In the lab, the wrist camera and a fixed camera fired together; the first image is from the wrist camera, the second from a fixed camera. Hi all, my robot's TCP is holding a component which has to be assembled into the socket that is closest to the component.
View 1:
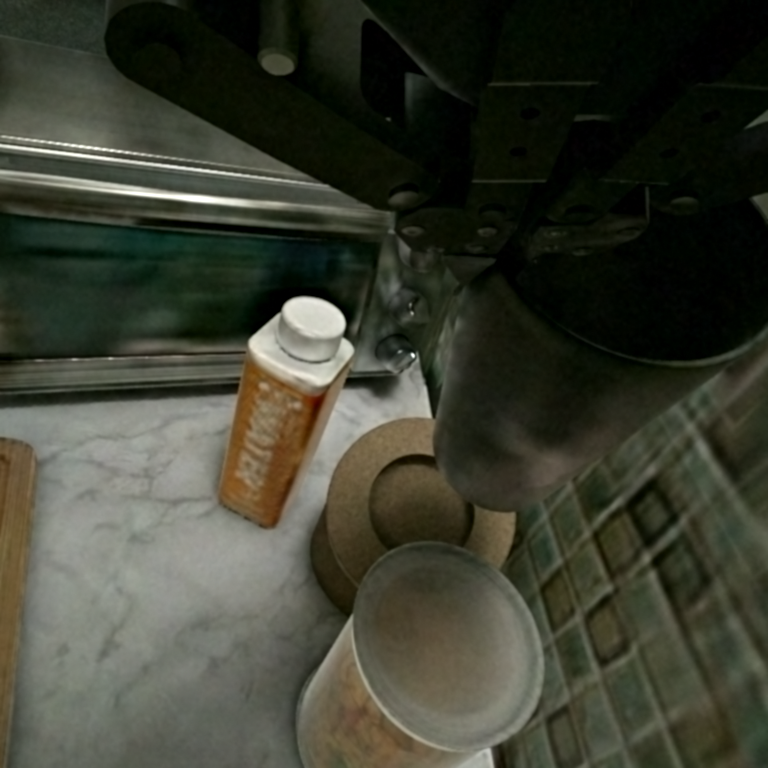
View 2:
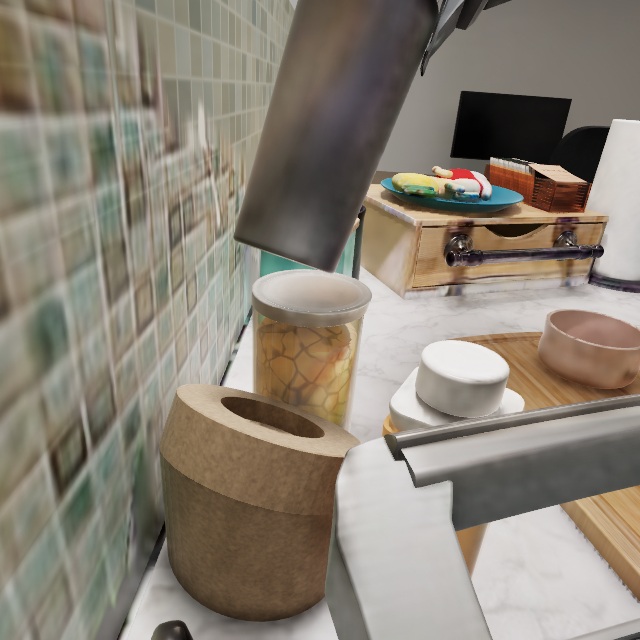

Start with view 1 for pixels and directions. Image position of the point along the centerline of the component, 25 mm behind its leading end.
[507, 430]
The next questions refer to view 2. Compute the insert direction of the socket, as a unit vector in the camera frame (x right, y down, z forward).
[-0.32, 0.95, -0.01]
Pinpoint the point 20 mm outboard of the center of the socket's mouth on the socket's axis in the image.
[282, 388]
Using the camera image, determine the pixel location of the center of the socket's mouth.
[273, 416]
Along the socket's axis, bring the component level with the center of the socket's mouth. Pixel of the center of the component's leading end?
[233, 407]
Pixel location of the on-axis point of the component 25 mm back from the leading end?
[295, 221]
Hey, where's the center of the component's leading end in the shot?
[283, 257]
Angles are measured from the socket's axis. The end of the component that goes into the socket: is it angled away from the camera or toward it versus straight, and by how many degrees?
Away from the camera, 5°
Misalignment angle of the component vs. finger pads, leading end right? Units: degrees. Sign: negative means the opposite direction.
3
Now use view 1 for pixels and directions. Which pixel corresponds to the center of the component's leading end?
[495, 448]
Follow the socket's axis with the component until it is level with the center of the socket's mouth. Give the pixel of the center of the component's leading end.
[459, 489]
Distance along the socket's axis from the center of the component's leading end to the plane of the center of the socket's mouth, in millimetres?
104 mm
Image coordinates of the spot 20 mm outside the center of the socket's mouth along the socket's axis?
[425, 501]
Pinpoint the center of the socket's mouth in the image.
[421, 507]
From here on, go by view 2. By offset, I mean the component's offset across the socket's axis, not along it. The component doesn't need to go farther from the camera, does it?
Yes, it does.
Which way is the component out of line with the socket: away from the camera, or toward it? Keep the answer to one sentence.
It is out of line toward the camera.
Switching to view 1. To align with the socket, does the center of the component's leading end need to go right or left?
Left
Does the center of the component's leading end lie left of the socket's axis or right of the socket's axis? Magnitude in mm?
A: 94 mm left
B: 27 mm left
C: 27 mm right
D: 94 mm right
C
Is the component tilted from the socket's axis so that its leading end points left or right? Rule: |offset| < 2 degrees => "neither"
neither
